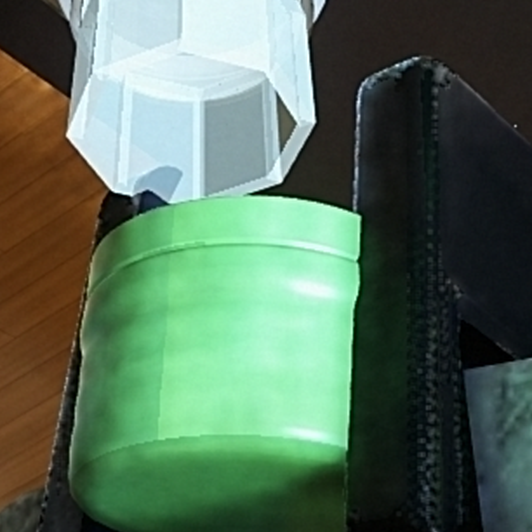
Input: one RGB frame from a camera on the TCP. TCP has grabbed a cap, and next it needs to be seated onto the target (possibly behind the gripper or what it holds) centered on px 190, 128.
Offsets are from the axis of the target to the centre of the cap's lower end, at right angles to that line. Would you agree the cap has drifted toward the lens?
No
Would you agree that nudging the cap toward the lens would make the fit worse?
No
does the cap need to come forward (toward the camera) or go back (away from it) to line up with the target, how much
forward, 4.0 mm
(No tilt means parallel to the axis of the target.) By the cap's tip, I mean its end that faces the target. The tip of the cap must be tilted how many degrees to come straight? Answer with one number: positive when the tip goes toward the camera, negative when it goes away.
-10°
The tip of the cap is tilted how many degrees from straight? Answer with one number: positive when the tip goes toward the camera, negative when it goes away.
+10°
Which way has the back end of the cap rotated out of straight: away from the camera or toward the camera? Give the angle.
Away from the camera, 10°
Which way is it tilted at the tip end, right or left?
right
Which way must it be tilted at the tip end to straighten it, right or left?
left
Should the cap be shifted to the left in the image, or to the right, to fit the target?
It should be shifted to the left.
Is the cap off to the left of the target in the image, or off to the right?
It's off to the right.
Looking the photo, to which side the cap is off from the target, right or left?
Right
